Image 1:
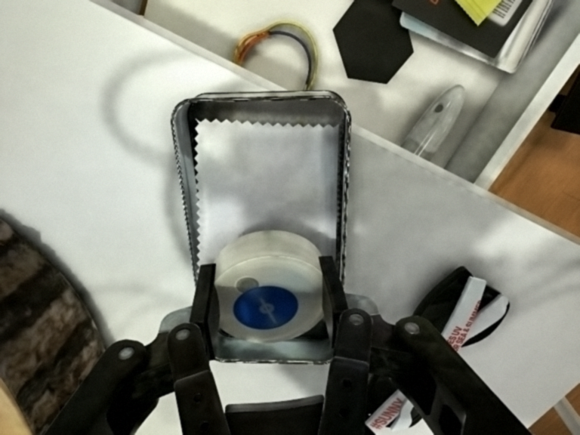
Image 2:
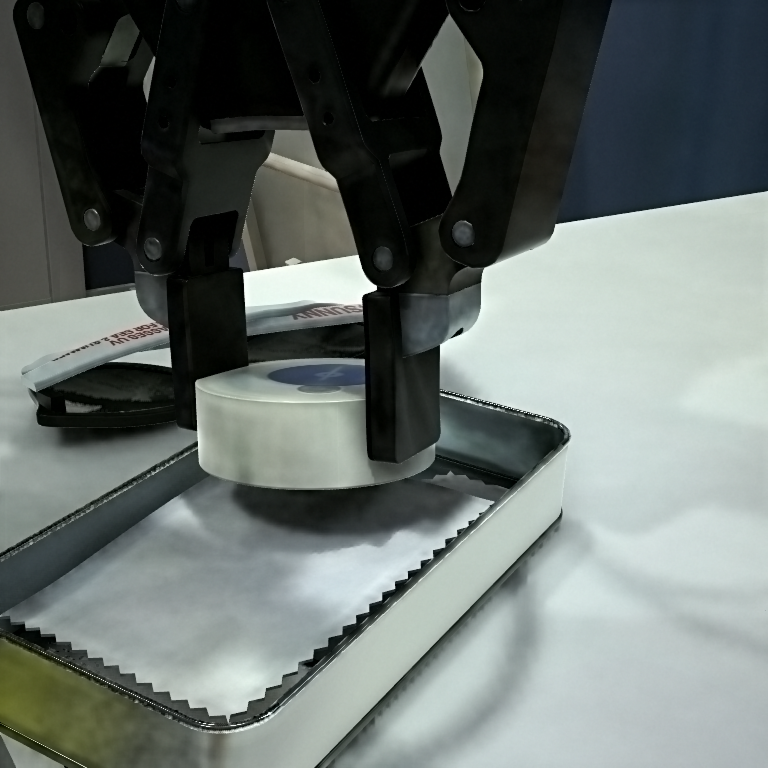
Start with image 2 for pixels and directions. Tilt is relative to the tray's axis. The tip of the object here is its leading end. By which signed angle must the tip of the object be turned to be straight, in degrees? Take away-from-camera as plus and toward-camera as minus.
+13°
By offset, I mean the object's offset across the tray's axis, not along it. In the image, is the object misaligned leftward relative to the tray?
No
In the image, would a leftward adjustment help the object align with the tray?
Yes
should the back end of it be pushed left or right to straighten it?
right
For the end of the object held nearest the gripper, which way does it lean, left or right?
left
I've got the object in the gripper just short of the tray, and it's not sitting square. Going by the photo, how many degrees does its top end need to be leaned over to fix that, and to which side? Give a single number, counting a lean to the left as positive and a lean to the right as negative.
-2°
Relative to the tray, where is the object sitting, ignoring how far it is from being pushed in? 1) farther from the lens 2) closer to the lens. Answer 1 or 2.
1
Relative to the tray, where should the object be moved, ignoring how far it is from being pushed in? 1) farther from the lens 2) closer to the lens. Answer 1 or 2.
2
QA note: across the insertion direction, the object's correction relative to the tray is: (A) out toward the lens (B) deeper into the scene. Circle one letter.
A
